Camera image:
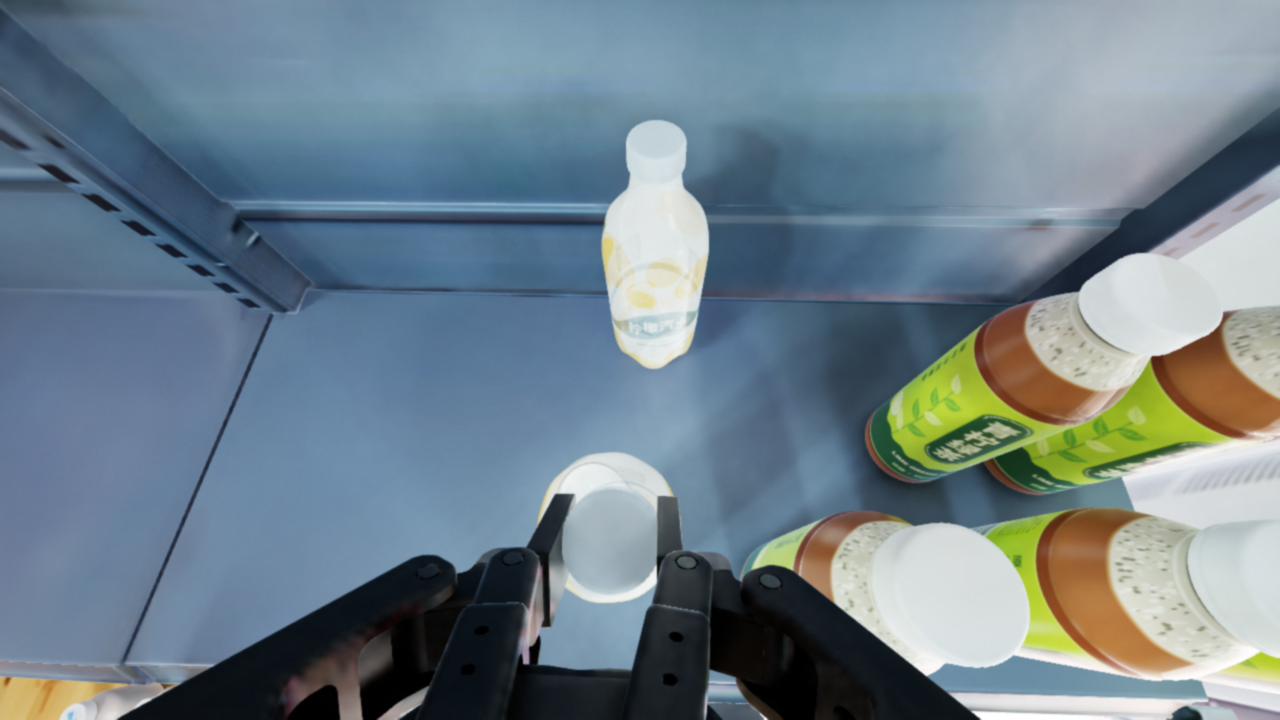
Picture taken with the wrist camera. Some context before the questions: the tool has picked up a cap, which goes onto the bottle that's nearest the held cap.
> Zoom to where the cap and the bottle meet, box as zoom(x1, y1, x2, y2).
zoom(490, 410, 730, 650)
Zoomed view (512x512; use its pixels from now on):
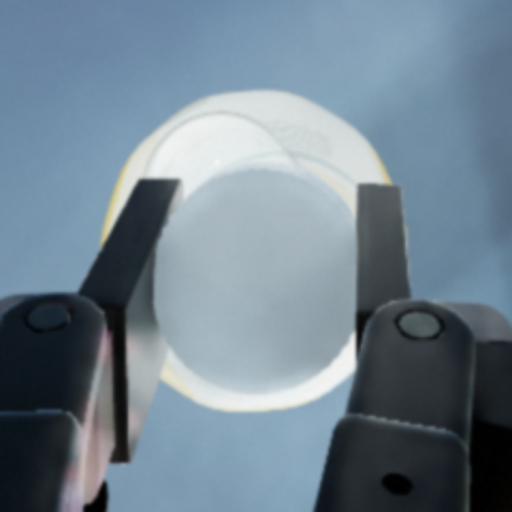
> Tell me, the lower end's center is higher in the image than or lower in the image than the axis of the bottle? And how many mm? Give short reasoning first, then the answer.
Lower end at [265, 265], bottle at [217, 187]
Gap along the axis ≈ 6.2 mm
Pushed straight on, it lands at [268, 268]
Its miss has a component of 81.5 px down in the image
Scale that way ≈ 6.65 px/mm
Offset = 81.5 / 6.65 = 12.3 mm
Answer: 12.3 mm lower
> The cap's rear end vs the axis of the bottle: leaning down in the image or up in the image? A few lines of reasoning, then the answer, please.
Lower end at [265, 265]
10 mm back along its center line: [259, 275]
If it were straight, that would be at [259, 258]
The difference has a component of 16.6 px down in the image
At about 7.59 px/mm, that's 16.6 / 7.59 = 2.2 mm
Its rear end leans asin(2.2 / 10) = 13° that way, so its lower end points up in the image
Answer: Down
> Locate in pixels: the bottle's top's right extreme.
[295, 186]
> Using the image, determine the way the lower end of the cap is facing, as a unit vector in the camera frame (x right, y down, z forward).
[0.02, 0.21, 0.98]
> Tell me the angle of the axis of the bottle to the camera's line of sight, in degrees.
11
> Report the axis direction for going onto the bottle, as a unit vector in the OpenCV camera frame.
[0.03, 0.42, 0.91]
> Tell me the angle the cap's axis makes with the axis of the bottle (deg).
13
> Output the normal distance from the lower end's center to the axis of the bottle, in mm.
14.9
